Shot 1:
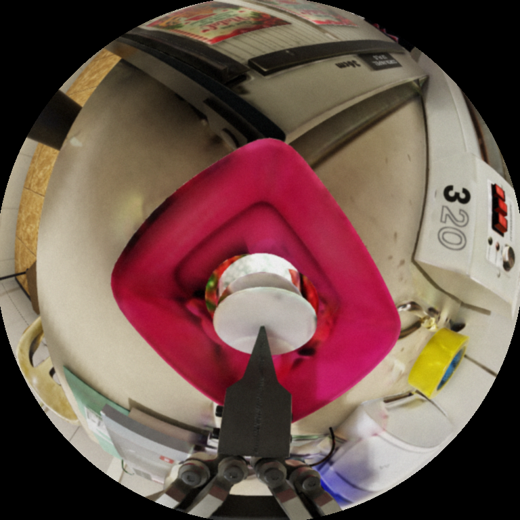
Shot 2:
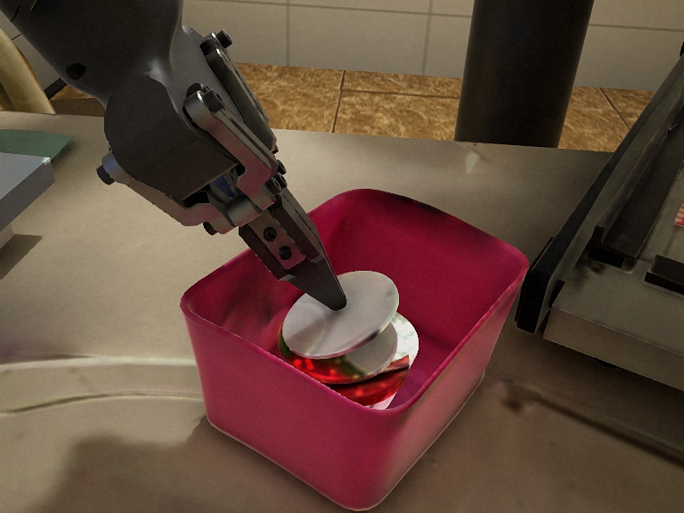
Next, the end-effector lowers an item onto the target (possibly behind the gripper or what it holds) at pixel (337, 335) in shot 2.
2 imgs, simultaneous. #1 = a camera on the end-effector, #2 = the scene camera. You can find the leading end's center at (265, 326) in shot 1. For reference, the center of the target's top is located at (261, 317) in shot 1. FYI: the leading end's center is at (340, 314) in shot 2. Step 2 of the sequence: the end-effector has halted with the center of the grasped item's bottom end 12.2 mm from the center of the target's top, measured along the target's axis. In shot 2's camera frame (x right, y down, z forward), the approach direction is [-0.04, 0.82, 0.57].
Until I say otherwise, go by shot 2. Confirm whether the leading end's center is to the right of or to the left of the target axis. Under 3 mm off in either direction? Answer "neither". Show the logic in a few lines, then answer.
Leading end at (340, 314), target at (337, 335)
Gap along the axis ≈ 12.2 mm
Pushed straight on, it lands at (339, 335)
Its miss has a component of 1.9 px to the right
Scale that way ≈ 2.27 px/mm
Offset = 1.9 / 2.27 = 0.8 mm
=> neither
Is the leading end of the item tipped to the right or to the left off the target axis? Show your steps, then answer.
Leading end at (340, 314)
10 mm back along its center line: (332, 297)
If it were straight, that would be at (341, 296)
The difference has a component of 9.6 px to the left
At about 2.37 px/mm, that's 9.6 / 2.37 = 4.1 mm
Its rear end leans asin(4.1 / 10) = 24° that way, so its leading end points to the right
=> Right
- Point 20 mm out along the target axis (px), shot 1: (265, 335)
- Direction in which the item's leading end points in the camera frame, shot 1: [0.04, -0.50, 0.87]
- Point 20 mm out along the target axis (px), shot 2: (339, 299)
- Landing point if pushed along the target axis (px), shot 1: (262, 316)
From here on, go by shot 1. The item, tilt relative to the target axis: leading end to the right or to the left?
Right
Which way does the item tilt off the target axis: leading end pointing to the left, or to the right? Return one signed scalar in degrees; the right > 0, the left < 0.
11
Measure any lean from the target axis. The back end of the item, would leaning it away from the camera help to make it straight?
No
